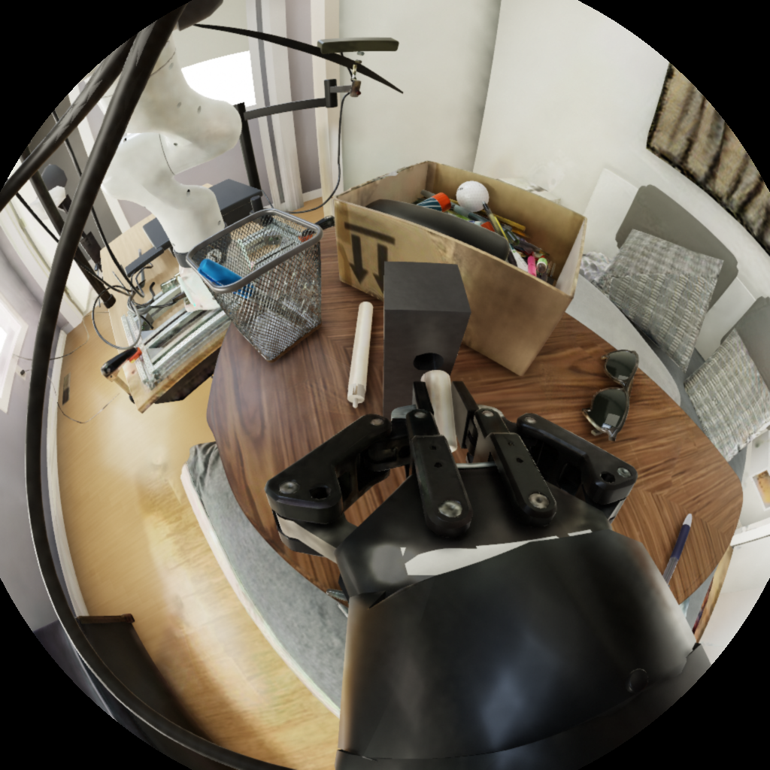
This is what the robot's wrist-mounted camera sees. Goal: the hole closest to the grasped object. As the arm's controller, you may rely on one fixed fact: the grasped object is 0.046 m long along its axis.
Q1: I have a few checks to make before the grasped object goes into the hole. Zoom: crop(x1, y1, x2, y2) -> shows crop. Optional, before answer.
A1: crop(370, 300, 510, 440)
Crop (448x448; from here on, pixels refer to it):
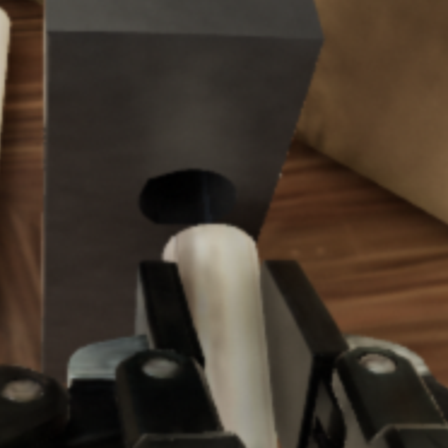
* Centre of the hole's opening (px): x=186, y=199
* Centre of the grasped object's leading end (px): x=207, y=246
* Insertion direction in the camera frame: [0.00, -0.85, 0.53]
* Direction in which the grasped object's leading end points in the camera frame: [0.00, -0.86, 0.51]
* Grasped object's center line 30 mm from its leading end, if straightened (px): x=222, y=393
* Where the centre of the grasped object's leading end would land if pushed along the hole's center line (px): x=204, y=215
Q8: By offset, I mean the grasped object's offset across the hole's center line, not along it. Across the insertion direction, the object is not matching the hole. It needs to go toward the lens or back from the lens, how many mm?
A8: Toward the lens, 5.9 mm.
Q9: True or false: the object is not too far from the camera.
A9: False
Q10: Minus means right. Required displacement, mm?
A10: 3.0 mm
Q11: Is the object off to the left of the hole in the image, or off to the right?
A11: It's off to the right.
